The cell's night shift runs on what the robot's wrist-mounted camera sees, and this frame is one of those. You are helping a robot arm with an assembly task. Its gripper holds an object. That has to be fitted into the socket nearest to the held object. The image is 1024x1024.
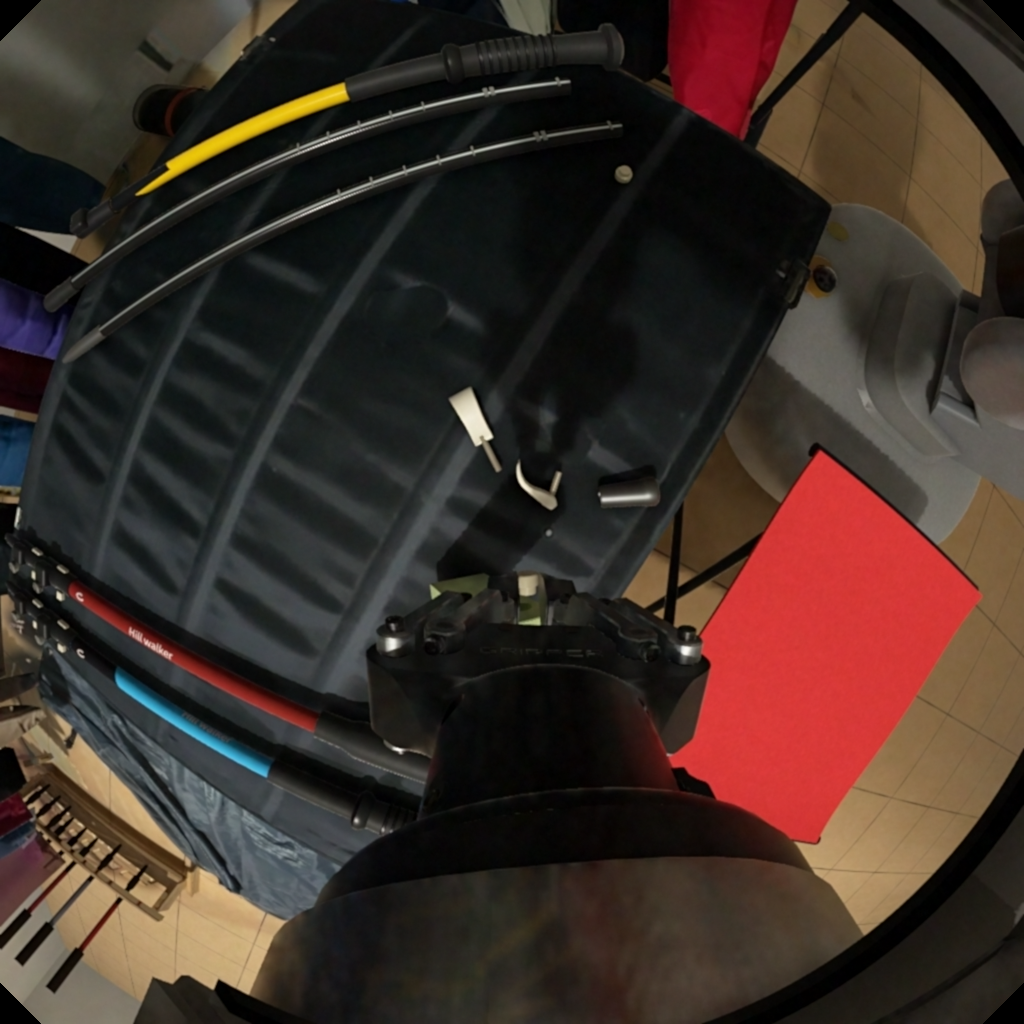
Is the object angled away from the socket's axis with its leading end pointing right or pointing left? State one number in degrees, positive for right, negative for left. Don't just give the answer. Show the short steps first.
Leading end at (527, 592)
10 mm back along its center line: (526, 573)
If it were straight, that would be at (526, 573)
The difference has a component of 0.2 px right
At about 2.07 px/mm, that's 0.2 / 2.07 = 0.1 mm
Its rear end leans asin(0.1 / 10) = 1° that way, so its leading end points left
=> -1
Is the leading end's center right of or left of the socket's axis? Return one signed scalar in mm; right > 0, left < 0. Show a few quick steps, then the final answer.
Leading end at (527, 592), socket at (519, 607)
Gap along the axis ≈ 10.3 mm
Pushed straight in, it lands at (529, 612)
Its miss has a component of 9.4 px right
Scale that way ≈ 1.99 px/mm
Offset = 9.4 / 1.99 = 4.7 mm
=> 4.7
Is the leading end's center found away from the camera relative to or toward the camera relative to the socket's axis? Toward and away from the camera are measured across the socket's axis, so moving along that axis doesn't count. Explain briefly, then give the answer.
Leading end at (527, 592), socket at (519, 607)
Gap along the axis ≈ 10.3 mm
Pushed straight in, it lands at (529, 612)
Its miss has a component of 6.3 px toward the camera
Scale that way ≈ 0.65 px/mm
Offset = 6.3 / 0.65 = 9.7 mm
=> Toward
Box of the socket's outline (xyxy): [506, 602, 532, 611]
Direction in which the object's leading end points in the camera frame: [0.08, 0.99, 0.15]
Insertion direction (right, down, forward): [0.09, 0.99, 0.13]
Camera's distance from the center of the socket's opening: 24.7 cm
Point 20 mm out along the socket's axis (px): (516, 569)
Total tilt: 1°
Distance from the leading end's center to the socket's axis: 10.7 mm
